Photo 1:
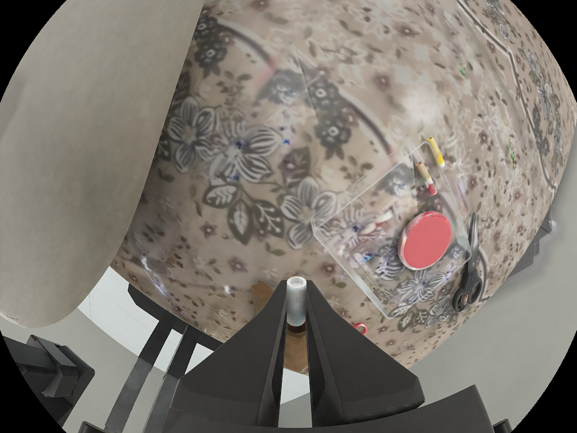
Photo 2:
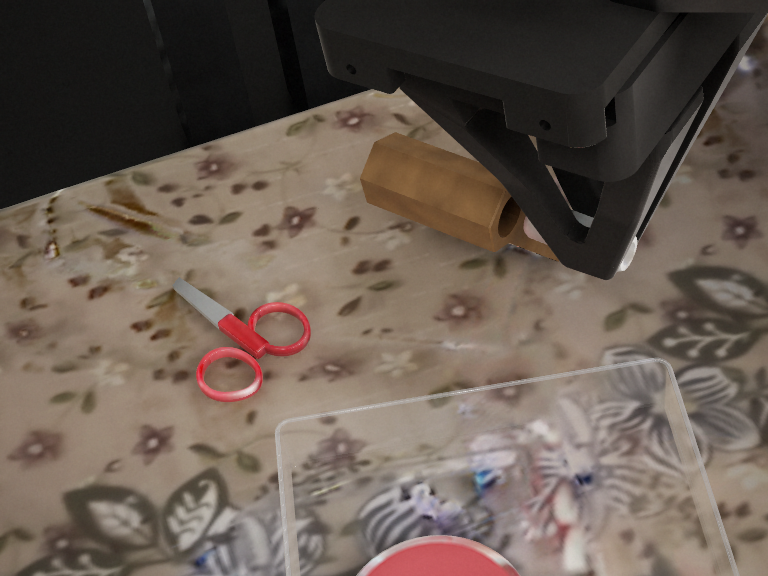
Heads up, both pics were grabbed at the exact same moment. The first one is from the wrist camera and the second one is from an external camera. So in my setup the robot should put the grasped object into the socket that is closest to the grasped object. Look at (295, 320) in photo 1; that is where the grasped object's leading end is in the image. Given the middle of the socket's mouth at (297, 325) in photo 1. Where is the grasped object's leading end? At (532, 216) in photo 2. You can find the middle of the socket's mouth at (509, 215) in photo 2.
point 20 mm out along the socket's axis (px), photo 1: (297, 301)
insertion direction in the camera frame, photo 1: [0.01, 0.93, 0.36]
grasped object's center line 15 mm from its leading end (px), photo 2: (582, 236)
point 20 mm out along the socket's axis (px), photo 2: (576, 241)
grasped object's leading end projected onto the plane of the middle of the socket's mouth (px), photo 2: (510, 208)
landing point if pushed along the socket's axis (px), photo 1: (295, 327)
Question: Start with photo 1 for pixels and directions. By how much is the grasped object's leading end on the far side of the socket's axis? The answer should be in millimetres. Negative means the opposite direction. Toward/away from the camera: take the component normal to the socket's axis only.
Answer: -2.0
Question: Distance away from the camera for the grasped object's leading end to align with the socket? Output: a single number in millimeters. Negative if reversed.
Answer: +2.0
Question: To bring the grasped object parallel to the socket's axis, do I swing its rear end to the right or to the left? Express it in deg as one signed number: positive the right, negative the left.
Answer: 0
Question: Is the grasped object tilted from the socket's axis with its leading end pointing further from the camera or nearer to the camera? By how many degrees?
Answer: 0°
